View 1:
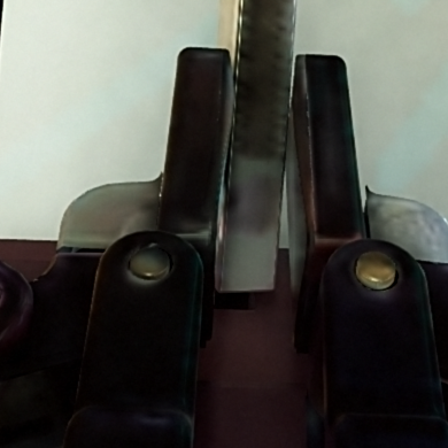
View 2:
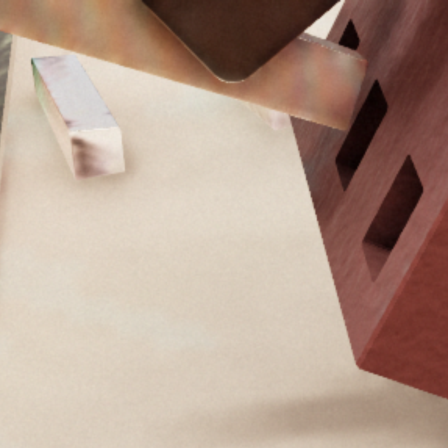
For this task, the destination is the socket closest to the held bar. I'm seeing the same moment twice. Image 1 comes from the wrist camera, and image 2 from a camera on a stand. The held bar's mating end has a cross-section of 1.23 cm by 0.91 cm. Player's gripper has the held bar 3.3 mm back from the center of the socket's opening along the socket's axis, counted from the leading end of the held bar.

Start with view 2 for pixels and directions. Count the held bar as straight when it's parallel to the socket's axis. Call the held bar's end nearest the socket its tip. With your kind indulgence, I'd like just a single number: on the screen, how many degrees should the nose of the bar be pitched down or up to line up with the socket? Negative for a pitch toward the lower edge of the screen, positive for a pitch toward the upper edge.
-5°
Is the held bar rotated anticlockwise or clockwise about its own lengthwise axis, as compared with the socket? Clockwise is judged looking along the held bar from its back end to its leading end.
anticlockwise
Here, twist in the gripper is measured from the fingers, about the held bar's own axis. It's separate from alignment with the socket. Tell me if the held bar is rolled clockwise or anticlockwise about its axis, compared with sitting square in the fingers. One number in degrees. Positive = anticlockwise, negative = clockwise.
14
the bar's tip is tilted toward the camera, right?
yes
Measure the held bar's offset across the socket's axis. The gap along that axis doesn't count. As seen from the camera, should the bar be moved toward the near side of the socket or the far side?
near
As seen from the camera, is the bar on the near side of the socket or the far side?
far
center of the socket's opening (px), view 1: (215,286)
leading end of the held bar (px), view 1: (237,281)
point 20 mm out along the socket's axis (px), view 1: (224,165)
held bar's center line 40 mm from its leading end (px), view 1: (255,24)
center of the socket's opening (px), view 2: (360,134)
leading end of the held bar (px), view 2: (353,91)
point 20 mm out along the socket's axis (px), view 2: (242,87)
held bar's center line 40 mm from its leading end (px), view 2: (101,11)
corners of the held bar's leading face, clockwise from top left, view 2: (359,51), (371,61), (347,132), (335,119)
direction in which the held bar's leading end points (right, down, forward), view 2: [0.93, 0.25, 0.28]
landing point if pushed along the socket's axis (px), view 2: (371,99)
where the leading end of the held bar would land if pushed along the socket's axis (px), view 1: (236,301)
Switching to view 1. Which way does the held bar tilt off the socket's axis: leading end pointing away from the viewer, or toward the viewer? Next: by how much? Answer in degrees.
toward, 5°
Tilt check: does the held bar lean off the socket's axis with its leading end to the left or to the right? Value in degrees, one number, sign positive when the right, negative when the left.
0
